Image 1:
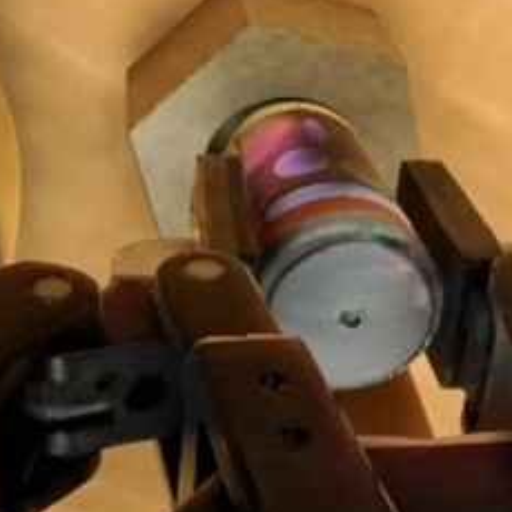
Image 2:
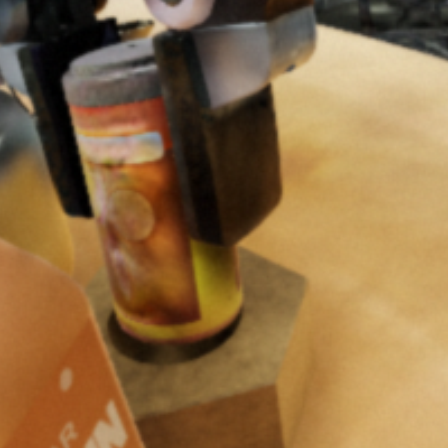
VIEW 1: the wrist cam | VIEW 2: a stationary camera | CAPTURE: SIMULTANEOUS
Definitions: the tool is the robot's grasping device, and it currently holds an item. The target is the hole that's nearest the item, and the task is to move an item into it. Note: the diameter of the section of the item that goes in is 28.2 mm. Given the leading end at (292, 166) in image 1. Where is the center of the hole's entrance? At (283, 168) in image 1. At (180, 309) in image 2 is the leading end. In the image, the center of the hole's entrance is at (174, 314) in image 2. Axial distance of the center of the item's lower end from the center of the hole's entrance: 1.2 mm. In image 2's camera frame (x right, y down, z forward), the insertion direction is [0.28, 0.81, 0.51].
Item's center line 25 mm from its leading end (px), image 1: (309, 224)
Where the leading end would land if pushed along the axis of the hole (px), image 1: (291, 163)

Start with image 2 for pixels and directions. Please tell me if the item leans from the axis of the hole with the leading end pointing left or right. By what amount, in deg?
Left, 3.2°

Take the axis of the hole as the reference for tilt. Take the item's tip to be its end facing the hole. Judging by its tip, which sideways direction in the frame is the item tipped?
Left
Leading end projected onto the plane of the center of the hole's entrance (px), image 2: (181, 313)

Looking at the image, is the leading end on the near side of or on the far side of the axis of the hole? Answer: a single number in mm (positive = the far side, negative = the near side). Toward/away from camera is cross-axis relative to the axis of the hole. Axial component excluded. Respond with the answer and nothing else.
0
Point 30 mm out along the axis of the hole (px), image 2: (140, 197)

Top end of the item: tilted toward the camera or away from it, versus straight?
Away

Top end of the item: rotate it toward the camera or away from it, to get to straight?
Toward
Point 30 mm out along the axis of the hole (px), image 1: (308, 256)
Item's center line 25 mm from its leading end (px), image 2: (159, 204)
